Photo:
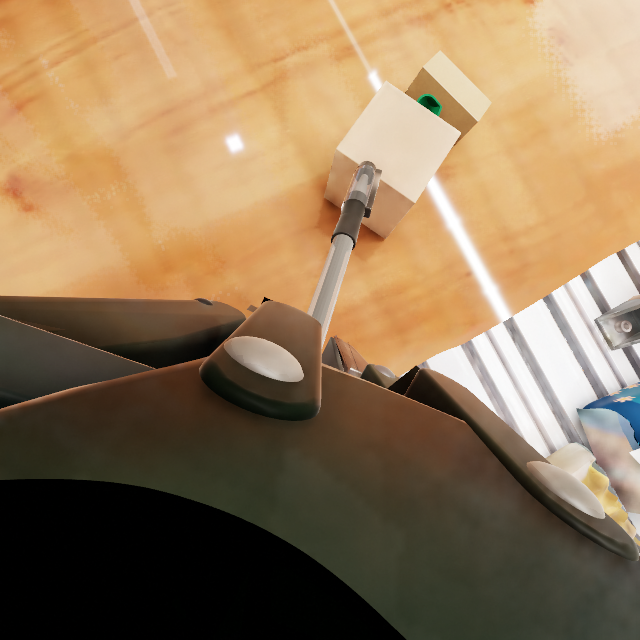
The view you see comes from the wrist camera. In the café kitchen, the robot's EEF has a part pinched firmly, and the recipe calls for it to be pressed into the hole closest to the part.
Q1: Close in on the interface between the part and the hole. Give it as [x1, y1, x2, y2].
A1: [280, 30, 480, 230]
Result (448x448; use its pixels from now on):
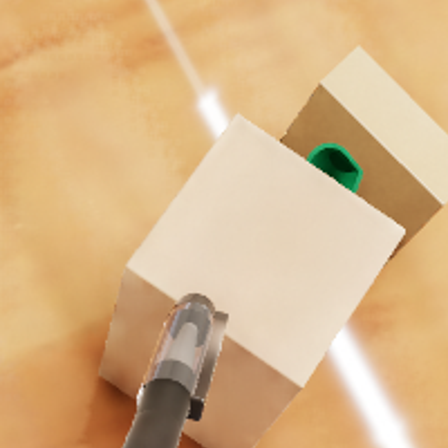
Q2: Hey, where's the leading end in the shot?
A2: x=199, y=314
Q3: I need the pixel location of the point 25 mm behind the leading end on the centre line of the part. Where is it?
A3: x=182, y=367
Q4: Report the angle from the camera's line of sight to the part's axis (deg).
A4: 29 degrees
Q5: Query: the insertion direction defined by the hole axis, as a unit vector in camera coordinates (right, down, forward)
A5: [0.52, -0.70, 0.49]
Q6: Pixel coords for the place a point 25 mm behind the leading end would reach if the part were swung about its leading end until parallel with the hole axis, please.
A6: x=152, y=366
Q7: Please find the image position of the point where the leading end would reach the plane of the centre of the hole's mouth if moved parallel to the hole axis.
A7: x=348, y=150
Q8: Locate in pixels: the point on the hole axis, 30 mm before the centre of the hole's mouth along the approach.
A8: x=297, y=212
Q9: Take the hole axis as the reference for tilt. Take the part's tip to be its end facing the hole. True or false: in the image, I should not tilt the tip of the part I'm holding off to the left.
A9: True
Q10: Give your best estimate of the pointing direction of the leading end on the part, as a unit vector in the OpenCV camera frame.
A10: [0.24, -0.75, 0.61]
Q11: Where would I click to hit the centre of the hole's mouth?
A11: x=332, y=172
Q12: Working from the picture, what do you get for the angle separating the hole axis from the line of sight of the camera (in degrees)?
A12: 28 degrees
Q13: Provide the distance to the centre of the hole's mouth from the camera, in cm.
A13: 31.4 cm
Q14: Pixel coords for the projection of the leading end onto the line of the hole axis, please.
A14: x=185, y=336
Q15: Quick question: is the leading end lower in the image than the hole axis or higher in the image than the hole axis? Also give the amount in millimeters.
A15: higher, 7 mm
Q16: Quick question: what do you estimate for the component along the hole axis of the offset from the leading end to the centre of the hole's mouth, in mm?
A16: 105 mm
